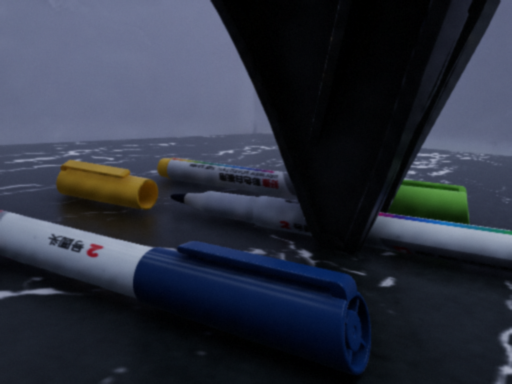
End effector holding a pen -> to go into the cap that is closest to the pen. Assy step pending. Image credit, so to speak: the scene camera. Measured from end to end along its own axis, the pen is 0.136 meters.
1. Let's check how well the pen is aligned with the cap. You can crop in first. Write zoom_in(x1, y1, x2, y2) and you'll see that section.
zoom_in(110, 140, 240, 270)
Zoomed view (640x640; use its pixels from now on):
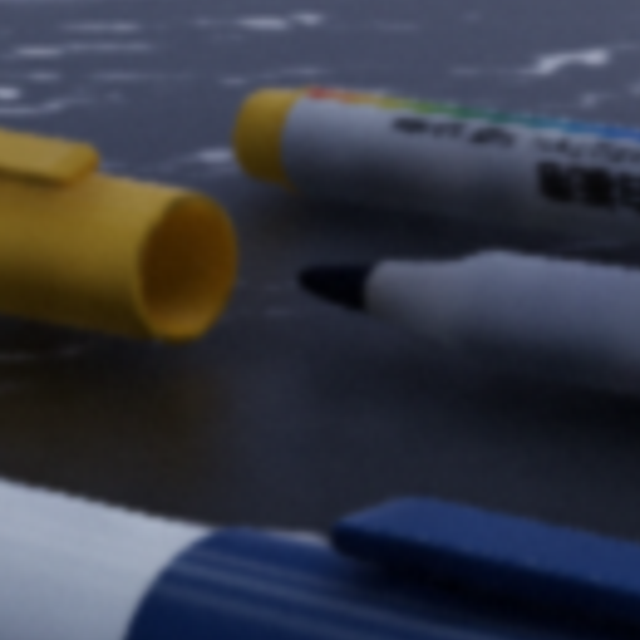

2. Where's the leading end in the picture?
[299, 277]

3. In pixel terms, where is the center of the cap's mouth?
[187, 269]

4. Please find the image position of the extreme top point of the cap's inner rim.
[200, 203]

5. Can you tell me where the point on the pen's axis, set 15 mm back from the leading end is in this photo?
[467, 304]

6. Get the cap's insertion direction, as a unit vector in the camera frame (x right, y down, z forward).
[-0.86, -0.14, 0.48]

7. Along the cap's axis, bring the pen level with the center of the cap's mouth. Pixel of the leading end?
[279, 274]

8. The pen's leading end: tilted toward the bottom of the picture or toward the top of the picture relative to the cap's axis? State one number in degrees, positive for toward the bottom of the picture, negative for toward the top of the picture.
1

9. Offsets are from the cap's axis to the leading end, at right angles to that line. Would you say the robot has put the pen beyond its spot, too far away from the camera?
Yes

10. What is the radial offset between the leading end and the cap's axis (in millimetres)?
10.1
